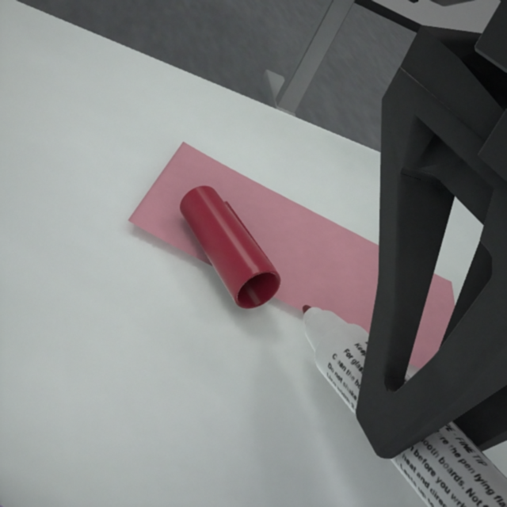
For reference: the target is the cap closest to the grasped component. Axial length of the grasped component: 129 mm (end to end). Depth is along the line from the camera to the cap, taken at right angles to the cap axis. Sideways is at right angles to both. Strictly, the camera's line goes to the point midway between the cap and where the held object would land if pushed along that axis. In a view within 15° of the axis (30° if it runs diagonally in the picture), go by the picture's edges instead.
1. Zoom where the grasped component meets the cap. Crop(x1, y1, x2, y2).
crop(210, 250, 360, 400)
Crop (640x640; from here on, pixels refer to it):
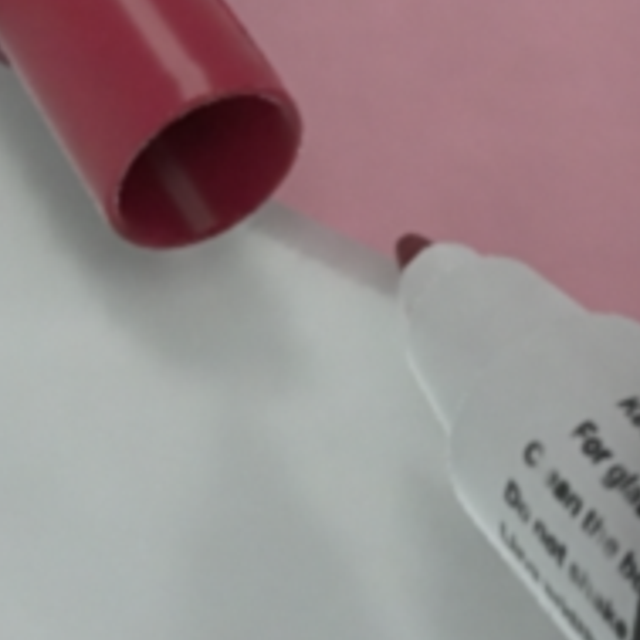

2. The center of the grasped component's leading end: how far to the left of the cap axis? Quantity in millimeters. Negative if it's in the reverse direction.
-8.4

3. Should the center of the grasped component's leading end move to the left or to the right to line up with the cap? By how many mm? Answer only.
Left, 8.4 mm

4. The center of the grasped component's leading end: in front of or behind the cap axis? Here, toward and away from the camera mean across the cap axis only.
Behind

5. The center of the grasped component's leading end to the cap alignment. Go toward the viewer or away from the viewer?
Toward

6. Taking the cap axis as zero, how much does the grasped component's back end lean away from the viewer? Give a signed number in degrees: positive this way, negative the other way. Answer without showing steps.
-19

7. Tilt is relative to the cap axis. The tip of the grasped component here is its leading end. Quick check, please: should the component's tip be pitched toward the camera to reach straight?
Yes
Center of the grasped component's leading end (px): (401, 238)
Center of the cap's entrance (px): (207, 171)
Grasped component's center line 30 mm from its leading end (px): (598, 463)
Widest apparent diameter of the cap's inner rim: 196 px
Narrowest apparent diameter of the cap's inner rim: 114 px
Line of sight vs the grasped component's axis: 38 degrees
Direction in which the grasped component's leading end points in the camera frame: [-0.36, -0.41, 0.84]

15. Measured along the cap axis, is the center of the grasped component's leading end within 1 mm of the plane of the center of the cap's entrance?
No
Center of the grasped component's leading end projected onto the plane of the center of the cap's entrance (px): (332, 143)
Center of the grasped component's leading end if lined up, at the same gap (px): (273, 268)
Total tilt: 19 degrees
